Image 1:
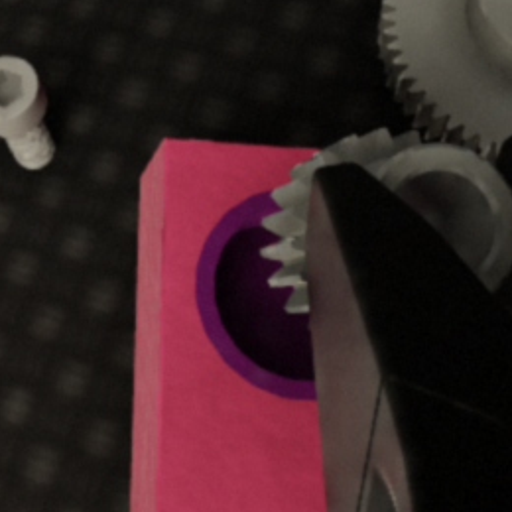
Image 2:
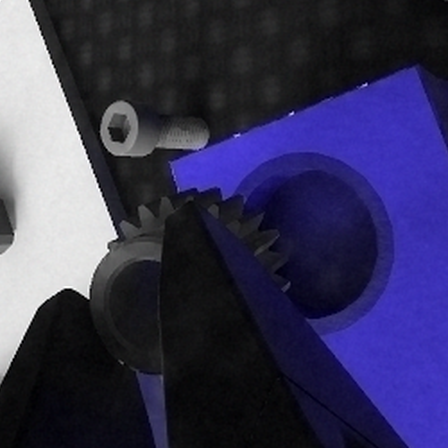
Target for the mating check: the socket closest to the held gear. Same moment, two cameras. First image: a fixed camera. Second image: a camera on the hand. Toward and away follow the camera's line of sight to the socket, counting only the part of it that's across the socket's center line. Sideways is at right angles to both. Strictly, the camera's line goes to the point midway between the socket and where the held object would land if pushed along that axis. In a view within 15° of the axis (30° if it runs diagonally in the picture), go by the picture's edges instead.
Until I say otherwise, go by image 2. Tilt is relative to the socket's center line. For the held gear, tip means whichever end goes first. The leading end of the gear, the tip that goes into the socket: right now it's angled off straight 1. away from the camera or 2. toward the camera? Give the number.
1
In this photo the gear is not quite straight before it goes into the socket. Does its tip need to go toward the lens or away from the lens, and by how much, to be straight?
Toward the lens, 2°
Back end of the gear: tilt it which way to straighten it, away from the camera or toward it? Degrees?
Away from the camera, 2°
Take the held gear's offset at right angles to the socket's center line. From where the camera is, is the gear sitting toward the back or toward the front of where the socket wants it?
back
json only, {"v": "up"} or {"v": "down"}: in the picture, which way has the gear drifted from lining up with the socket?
{"v": "down"}
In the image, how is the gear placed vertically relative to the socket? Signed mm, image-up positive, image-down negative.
-0.8 mm
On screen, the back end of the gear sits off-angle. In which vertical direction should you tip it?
Up
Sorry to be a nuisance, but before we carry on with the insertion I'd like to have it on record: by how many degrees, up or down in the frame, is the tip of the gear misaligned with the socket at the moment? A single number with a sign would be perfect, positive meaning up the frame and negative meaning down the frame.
+7°
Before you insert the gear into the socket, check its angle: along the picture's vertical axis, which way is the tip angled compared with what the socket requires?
Up
